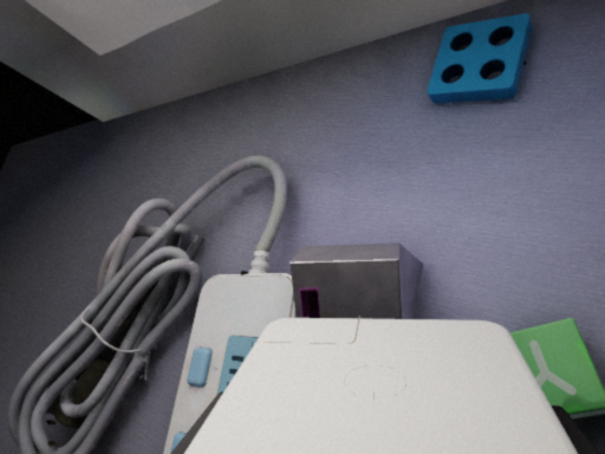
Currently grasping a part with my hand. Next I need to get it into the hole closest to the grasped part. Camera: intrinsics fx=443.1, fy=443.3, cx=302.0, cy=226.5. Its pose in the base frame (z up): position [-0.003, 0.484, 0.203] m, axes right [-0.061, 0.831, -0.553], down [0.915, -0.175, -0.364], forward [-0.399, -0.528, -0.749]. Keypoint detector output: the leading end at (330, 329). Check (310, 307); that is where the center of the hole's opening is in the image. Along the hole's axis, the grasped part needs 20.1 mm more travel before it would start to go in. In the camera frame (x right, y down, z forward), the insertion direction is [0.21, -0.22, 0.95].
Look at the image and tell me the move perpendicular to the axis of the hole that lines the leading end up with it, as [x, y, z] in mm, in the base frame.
[-0.2, -10.7, 4.3]
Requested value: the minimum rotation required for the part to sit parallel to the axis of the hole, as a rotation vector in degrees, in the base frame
[1, 1, -1]
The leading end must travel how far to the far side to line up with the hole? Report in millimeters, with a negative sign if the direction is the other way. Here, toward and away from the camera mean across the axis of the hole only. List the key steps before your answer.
Leading end at (330, 329), hole at (310, 307)
Gap along the axis ≈ 20.1 mm
Pushed straight in, it lands at (337, 308)
Its miss has a component of 10.1 px to the near side
Scale that way ≈ 2.22 px/mm
Offset = 10.1 / 2.22 = 4.5 mm
So: 4.5
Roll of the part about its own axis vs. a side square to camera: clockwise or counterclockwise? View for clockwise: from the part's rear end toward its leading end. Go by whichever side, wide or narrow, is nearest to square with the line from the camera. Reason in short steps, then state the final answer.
Across its leading end, its midline runs from (322, 329) to (339, 330)
Square to the camera, that would run from (322, 327) to (338, 332)
So it's rolled about 19° counterclockwise
So: Counterclockwise
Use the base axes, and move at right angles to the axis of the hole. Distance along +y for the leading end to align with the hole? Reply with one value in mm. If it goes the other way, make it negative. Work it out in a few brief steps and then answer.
Move right ≈ -10.6 mm, along [0.33, 0.76, -0.56]
Move to the far side ≈ 4.5 mm, along [0.73, -0.58, -0.36]
y: -10.6 × 0.76 + 4.5 × -0.58 = -10.7 mm
So: -10.7
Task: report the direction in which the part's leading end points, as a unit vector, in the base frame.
[-0.59, -0.30, -0.75]
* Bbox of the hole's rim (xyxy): [300, 289, 320, 324]
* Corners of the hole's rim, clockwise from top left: (300, 290), (317, 289), (320, 324), (303, 324)
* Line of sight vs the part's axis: 27°
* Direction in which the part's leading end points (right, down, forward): [0.20, -0.21, 0.96]
